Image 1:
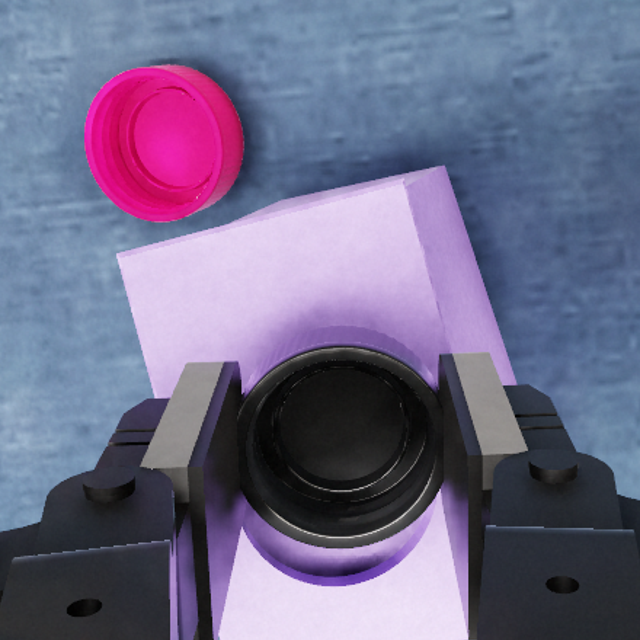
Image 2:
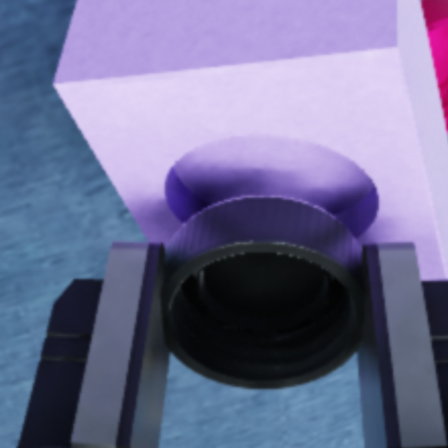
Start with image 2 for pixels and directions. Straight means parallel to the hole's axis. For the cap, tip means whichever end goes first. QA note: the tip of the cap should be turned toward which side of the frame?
Right

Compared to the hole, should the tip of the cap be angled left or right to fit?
Right.

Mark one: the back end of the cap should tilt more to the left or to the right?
left

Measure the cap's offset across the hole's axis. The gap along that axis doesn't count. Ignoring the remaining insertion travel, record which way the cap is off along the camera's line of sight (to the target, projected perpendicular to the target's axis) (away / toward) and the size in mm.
Away, 9.6 mm

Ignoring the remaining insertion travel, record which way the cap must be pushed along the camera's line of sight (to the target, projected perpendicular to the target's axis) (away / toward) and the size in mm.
Toward, 9.6 mm

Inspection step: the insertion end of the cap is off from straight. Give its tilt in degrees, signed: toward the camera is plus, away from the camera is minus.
-17.0°

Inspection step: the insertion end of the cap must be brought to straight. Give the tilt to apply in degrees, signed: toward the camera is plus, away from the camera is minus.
17.0°

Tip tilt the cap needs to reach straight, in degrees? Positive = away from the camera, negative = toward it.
-17.0°
